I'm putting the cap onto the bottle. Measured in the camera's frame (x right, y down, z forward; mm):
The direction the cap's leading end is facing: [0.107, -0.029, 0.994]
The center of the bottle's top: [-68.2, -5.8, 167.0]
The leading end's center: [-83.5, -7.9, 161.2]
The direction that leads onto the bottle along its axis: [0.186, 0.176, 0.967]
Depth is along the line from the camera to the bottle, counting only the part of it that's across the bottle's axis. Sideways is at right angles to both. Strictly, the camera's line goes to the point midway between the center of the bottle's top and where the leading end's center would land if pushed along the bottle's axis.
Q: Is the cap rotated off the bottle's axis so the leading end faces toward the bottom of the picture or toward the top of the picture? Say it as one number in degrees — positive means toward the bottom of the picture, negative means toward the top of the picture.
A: -9.8
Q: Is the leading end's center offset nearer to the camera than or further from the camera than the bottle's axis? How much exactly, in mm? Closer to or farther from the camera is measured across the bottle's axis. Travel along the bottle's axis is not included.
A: Further, 13.5 mm
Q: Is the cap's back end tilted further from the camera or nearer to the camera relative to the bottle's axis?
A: Nearer
